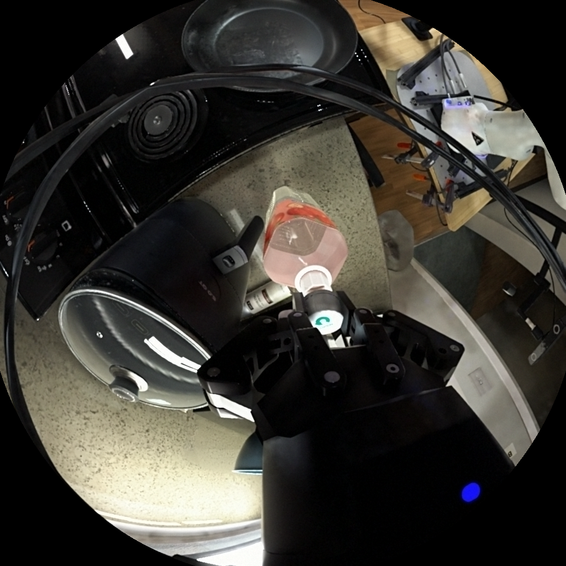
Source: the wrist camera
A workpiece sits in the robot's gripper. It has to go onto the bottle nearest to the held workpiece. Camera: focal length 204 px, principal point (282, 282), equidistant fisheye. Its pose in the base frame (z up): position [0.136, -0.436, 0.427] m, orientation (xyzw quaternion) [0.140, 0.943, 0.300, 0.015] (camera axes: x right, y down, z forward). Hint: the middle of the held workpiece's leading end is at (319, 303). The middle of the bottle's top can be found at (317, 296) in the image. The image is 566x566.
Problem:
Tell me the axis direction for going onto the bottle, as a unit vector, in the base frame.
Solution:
[0.00, 0.00, -1.00]
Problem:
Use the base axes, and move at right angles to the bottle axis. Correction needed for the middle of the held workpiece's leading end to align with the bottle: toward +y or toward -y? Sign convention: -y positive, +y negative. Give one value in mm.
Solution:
5
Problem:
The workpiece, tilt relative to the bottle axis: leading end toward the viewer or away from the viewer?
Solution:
Toward
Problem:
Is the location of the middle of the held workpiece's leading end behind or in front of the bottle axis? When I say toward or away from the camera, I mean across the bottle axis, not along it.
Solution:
Behind
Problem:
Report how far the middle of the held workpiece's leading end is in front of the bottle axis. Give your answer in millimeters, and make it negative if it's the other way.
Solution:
-5
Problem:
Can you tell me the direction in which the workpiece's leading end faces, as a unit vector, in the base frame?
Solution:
[-0.07, -0.08, -0.99]
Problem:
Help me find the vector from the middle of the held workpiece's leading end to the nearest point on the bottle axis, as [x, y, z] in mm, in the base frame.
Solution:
[0.3, -4.7, 0.0]
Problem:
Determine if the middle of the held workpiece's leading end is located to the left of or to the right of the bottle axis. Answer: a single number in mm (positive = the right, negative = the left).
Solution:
0
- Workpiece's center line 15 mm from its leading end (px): (322, 317)
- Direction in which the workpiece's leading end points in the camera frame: [-0.01, -0.65, 0.76]
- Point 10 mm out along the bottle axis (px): (320, 304)
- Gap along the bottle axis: 4 mm
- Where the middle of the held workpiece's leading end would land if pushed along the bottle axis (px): (318, 300)
